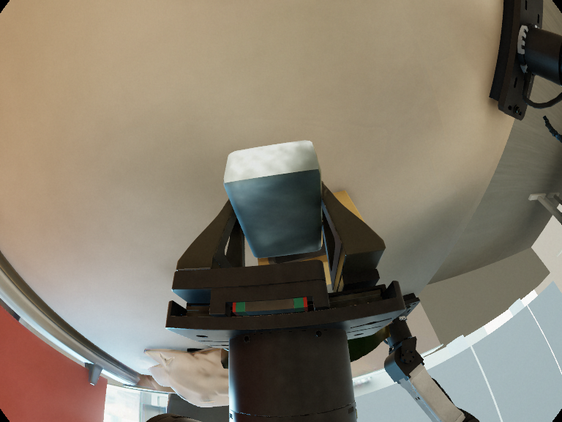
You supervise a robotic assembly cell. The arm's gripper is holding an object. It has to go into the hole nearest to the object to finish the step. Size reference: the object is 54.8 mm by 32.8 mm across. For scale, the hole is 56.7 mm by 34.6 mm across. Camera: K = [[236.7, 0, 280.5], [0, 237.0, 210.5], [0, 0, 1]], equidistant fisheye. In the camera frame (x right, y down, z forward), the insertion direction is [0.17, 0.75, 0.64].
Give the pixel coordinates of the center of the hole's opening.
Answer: (301, 242)
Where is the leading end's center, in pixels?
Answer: (286, 240)
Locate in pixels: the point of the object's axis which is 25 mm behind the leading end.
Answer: (282, 220)
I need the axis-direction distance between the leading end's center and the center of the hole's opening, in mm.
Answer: 17.3
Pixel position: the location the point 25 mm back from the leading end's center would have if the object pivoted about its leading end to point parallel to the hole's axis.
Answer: (281, 217)
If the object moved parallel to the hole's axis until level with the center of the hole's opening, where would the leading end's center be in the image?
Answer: (289, 253)
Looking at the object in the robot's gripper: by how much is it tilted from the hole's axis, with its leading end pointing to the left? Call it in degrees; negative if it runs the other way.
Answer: 1
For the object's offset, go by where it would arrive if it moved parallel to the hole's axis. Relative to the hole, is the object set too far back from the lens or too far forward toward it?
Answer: Too far forward toward the lens, 9.4 mm.
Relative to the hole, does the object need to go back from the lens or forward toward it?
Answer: Back from the lens, 9.4 mm.
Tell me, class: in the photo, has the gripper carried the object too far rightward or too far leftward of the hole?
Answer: It has carried it too far leftward.
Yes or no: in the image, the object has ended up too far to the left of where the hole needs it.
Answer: Yes
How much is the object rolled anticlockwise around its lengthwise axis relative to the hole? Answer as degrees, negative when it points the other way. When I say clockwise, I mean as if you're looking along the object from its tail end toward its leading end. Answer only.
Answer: -7
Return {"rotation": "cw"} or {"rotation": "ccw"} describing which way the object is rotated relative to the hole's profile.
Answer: {"rotation": "cw"}
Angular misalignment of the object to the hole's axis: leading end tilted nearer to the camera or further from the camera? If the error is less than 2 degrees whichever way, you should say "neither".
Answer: Further
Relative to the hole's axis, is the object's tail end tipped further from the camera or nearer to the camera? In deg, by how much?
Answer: 8 degrees nearer
